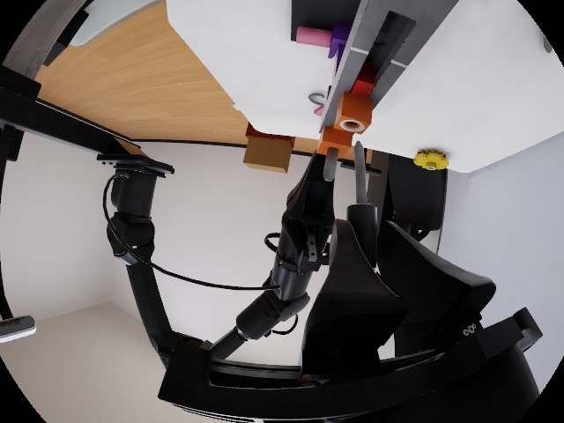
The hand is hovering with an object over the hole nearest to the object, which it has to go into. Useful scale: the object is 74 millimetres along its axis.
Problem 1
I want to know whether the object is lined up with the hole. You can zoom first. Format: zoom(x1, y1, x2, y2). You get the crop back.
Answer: zoom(290, 90, 390, 190)
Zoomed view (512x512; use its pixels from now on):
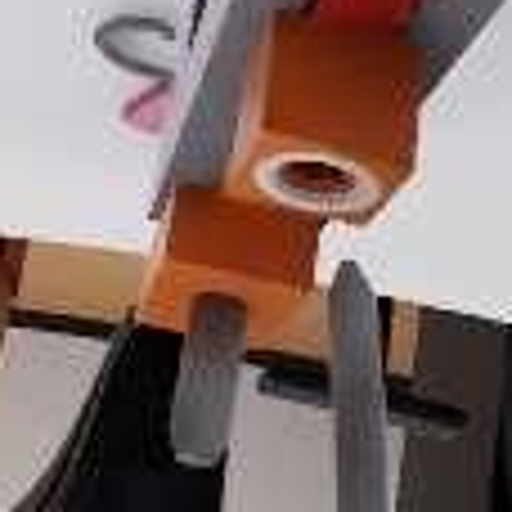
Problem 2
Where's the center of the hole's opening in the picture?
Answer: (317, 183)
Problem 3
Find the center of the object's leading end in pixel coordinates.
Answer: (348, 261)
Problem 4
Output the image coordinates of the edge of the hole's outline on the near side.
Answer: (318, 163)
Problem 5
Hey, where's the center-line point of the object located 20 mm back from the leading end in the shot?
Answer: (359, 418)
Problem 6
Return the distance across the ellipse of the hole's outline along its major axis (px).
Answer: 87
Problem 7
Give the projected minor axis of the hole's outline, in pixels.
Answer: 38
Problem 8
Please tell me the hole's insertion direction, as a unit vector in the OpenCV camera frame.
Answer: [0.20, -0.98, 0.02]
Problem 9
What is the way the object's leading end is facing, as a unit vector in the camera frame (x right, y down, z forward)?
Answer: [0.05, -0.99, 0.16]
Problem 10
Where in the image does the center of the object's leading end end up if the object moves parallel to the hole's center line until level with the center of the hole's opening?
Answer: (353, 210)
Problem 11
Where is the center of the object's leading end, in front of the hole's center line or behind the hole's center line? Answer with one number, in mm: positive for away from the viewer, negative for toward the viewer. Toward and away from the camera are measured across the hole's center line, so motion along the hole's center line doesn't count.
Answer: 5.7
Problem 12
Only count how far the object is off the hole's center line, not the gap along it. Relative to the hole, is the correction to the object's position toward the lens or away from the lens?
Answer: Toward the lens
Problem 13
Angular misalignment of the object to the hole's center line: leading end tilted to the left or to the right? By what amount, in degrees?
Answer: 10° left
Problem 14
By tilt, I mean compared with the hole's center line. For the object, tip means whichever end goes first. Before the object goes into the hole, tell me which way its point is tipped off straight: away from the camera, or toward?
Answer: Away
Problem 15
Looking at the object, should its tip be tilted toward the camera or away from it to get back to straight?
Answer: toward
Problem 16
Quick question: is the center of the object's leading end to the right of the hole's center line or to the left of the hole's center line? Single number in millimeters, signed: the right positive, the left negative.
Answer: 4.7
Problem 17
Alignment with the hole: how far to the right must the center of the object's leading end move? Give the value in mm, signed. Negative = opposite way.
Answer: -4.7
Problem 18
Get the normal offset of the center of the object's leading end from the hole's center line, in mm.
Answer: 7.4
